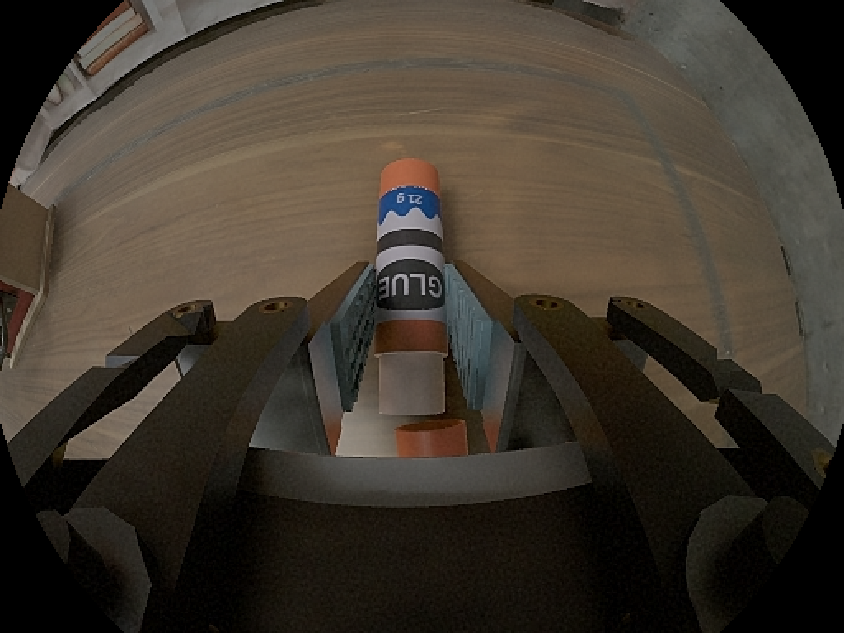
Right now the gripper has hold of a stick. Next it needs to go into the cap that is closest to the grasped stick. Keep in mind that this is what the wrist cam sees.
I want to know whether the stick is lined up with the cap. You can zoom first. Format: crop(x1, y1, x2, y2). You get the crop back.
crop(280, 200, 580, 500)
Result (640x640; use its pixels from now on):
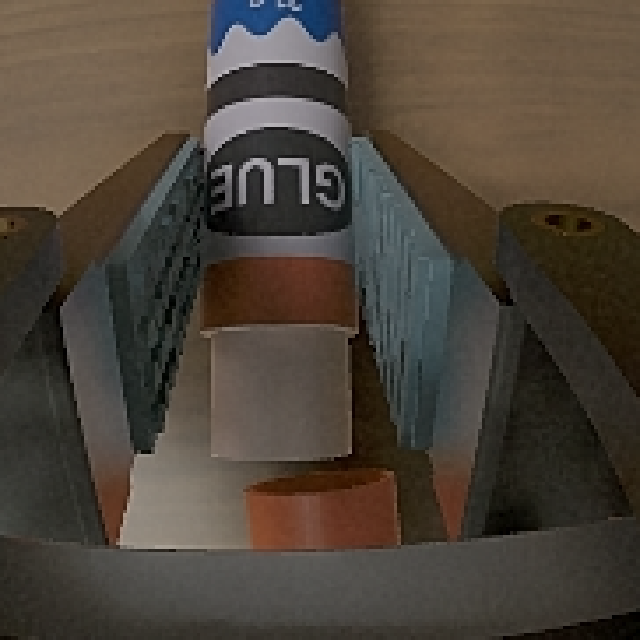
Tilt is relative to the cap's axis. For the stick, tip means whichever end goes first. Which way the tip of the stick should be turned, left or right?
It should be turned to the right.
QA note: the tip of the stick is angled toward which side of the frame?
Left
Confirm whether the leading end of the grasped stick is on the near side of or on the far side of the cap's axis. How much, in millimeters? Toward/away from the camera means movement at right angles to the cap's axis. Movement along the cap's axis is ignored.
Can't tell exactly from this view: somewhere between 8.0 mm to the near side and 10.0 mm to the far side. A closer look or another angle would help.
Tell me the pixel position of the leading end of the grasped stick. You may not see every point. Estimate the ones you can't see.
x=281, y=454
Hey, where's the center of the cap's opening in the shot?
x=319, y=481
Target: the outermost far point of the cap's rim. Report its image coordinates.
x=316, y=473
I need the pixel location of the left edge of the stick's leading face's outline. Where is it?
x=212, y=454
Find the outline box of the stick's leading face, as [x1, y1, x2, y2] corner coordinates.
[212, 449, 351, 460]
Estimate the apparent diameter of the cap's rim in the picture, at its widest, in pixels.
134 px
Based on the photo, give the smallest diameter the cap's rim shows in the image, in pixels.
19 px
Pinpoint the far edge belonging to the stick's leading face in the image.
x=282, y=449
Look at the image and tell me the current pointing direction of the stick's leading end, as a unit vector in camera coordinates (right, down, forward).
[0.02, 0.97, -0.23]
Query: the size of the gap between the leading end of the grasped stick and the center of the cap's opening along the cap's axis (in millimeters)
6.0 mm
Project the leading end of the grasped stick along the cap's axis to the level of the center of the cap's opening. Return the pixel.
x=285, y=489
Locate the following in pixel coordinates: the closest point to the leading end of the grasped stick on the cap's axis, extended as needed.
x=315, y=448
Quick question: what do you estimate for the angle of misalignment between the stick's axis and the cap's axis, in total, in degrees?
5 degrees
